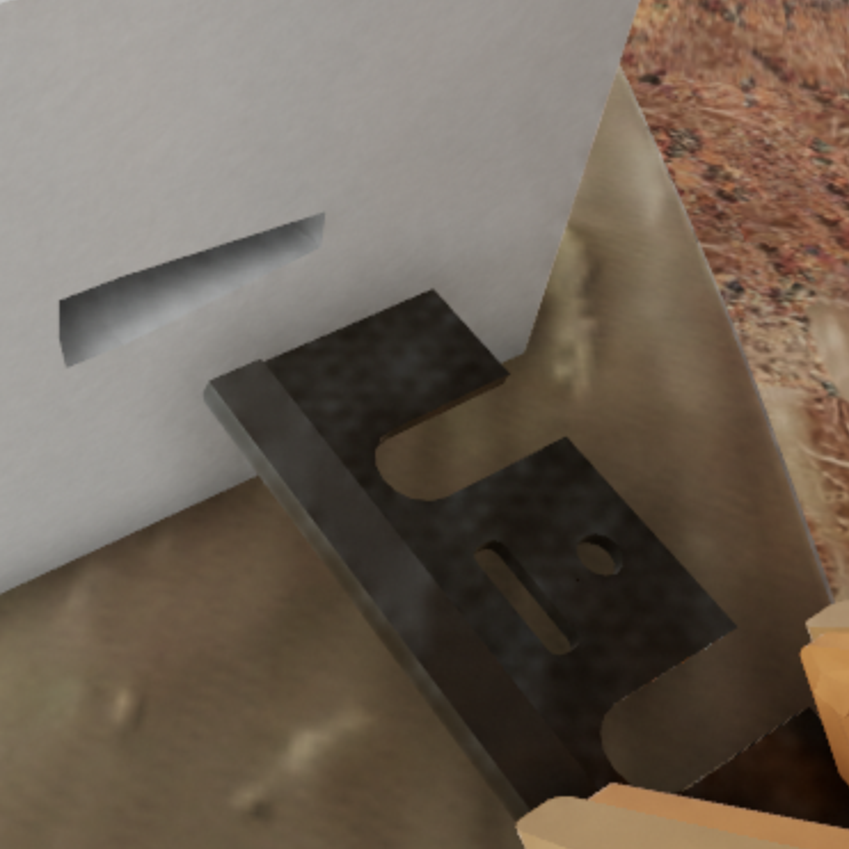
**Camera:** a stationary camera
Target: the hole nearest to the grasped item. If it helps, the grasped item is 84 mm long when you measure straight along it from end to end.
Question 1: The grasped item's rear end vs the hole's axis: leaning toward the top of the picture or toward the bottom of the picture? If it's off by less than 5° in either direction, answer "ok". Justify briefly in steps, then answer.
Leading end at (320,341)
30 mm back along its center line: (543,612)
If it were straight, that would be at (575,562)
The difference has a component of 59.6 px toward the bottom of the picture
At about 14.07 px/mm, that's 59.6 / 14.07 = 4.2 mm
Its rear end leans asin(4.2 / 30) = 8° that way, so its leading end points toward the top of the picture
Final answer: Down

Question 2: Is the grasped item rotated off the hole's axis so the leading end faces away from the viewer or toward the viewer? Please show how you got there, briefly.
If it were straight, the grasped item would be seen about 54° from end-on
It's seen about 65° from end-on
Its rear end leans 65 - 54 = 11° away from the viewer, so its leading end points toward the viewer
Final answer: Toward

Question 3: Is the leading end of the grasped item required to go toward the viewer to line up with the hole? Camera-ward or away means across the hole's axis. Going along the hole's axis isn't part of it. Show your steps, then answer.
Leading end at (320,341), hole at (196,283)
Gap along the axis ≈ 13.9 mm
Pushed straight in, it lands at (232,264)
Its miss has a component of 15.8 px away from the viewer
Scale that way ≈ 7.24 px/mm
Offset = 15.8 / 7.24 = 2.2 mm
Final answer: Yes

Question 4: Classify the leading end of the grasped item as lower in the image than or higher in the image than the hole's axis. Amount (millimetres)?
Higher, 3.4 mm

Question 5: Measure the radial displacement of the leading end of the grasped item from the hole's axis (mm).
4.0 mm
